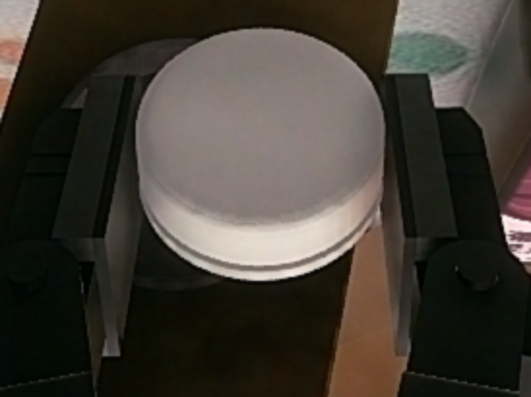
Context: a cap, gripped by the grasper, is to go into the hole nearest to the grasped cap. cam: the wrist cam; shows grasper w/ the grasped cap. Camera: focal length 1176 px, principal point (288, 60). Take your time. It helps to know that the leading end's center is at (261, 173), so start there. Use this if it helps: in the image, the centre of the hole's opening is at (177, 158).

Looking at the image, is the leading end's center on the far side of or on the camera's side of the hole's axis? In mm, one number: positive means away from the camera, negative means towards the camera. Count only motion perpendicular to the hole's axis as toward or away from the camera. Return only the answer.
-7
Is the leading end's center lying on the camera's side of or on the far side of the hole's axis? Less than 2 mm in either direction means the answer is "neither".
camera's side
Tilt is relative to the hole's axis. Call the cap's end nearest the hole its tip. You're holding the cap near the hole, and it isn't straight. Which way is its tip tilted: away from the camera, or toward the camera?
toward
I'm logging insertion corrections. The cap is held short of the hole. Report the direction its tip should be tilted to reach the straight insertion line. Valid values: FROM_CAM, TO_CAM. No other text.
FROM_CAM
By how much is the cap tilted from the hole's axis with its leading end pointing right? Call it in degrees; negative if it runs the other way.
-2
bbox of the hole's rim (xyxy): [53, 46, 301, 279]
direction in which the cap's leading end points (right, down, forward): [0.00, 0.64, 0.77]
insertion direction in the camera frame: [-0.01, 0.43, 0.90]
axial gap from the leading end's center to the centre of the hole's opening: 7 mm
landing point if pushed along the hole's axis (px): (262, 188)
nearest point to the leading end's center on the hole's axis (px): (173, 142)
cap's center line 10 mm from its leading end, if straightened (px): (260, 149)
